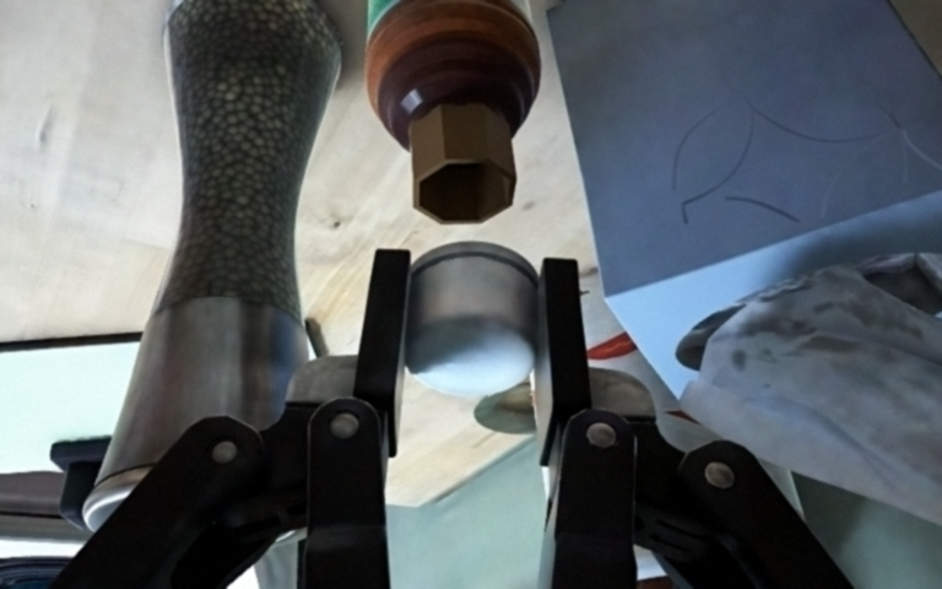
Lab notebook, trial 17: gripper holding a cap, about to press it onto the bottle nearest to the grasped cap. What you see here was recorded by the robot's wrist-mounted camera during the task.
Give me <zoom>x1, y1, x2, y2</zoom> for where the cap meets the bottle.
<zoom>270, 140, 590, 460</zoom>
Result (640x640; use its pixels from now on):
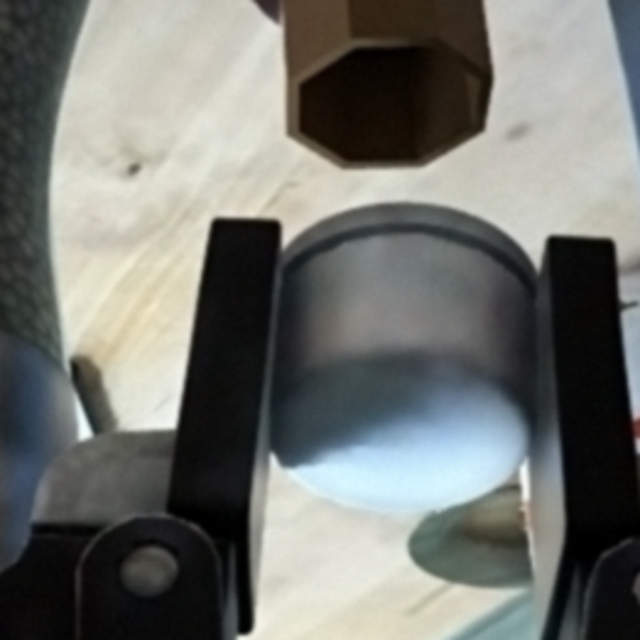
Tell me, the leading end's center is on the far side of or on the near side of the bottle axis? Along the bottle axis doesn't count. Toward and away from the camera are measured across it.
far side
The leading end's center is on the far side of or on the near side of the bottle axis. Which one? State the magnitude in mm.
far side, 7 mm
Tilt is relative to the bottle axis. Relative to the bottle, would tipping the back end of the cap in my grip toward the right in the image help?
Yes
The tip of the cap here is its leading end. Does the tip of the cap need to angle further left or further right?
Further left
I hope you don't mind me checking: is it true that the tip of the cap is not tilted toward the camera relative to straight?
Yes
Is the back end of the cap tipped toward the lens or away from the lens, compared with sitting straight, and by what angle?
Toward the lens, 10.1°
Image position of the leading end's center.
(404, 298)
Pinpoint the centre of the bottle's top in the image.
(388, 106)
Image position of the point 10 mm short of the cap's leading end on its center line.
(402, 369)
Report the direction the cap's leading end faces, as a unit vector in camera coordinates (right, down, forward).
[0.02, -0.75, 0.66]
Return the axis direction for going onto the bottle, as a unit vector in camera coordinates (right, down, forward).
[-0.08, -0.85, 0.52]
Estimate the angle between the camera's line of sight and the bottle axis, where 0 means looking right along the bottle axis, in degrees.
51.1 degrees
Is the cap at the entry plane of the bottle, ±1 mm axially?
no
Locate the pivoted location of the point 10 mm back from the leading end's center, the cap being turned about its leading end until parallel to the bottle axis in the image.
(411, 378)
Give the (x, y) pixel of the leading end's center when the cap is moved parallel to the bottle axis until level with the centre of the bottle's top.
(389, 143)
